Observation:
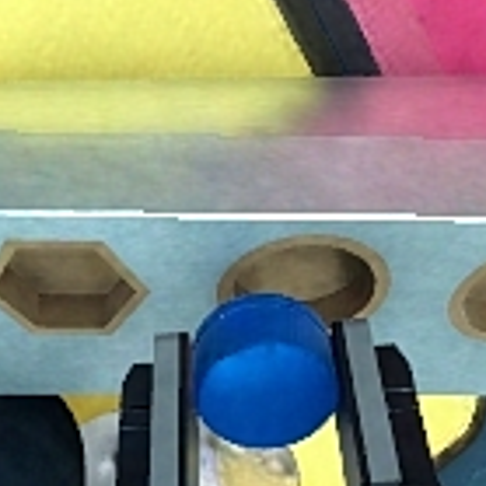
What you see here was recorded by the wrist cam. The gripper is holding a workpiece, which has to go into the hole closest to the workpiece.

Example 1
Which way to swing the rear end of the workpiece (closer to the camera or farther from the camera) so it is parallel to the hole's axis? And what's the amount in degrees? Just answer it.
18.9° farther
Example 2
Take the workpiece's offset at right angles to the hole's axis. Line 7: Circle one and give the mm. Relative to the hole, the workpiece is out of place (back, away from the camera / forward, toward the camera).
Forward, toward the camera, 8 mm
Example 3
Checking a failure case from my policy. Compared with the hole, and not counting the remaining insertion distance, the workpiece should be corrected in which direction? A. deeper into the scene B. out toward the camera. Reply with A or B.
A
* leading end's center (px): [260, 349]
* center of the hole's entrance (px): [303, 293]
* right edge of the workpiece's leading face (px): [330, 341]
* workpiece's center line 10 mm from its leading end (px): [263, 379]
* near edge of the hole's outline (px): [300, 245]
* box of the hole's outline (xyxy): [231, 245, 375, 334]
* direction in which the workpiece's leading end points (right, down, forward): [0.02, -0.65, 0.76]
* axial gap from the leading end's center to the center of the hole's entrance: 20 mm
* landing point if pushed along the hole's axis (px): [255, 277]
